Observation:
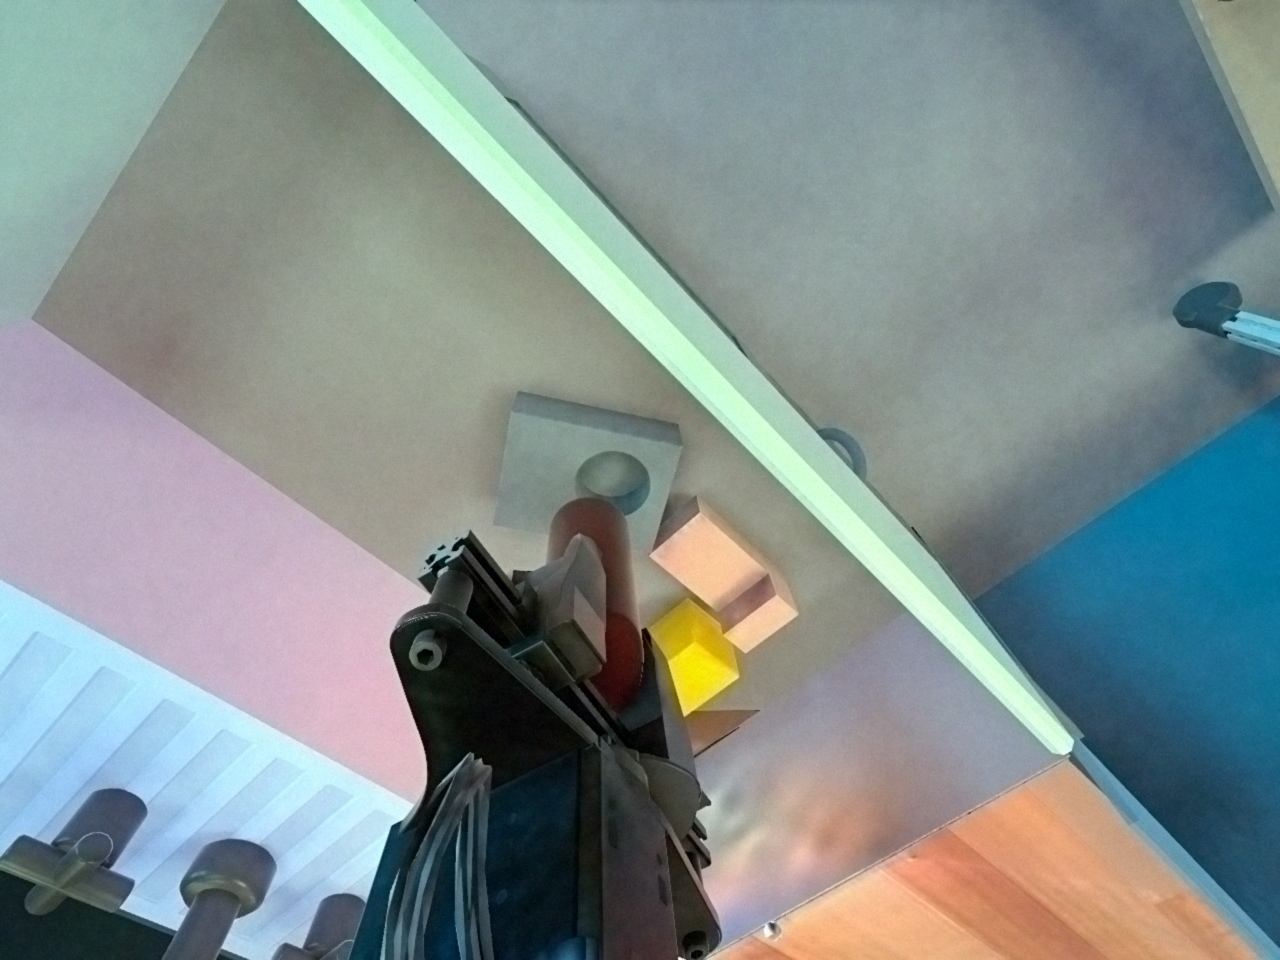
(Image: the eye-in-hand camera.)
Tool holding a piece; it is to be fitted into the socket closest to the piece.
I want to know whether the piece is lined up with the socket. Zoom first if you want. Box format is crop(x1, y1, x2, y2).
crop(500, 390, 690, 580)
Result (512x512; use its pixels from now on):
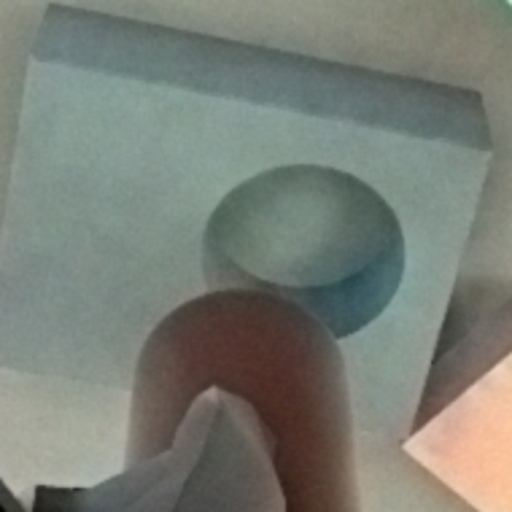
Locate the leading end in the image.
x=241, y=382
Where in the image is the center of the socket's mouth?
x=303, y=257
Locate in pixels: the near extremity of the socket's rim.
x=306, y=164
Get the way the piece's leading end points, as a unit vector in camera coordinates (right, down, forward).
[-0.07, -0.40, 0.92]
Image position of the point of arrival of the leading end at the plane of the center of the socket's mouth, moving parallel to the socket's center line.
x=246, y=281
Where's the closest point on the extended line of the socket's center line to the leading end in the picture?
x=303, y=356
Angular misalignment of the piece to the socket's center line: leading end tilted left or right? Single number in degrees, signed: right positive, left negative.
-2
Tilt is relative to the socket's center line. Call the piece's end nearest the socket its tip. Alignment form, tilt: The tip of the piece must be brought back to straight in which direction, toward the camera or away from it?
The tip must be brought back 4° toward the camera.
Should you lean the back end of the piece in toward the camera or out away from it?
away
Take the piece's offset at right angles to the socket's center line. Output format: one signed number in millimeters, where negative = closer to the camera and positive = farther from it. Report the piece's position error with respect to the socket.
4.1
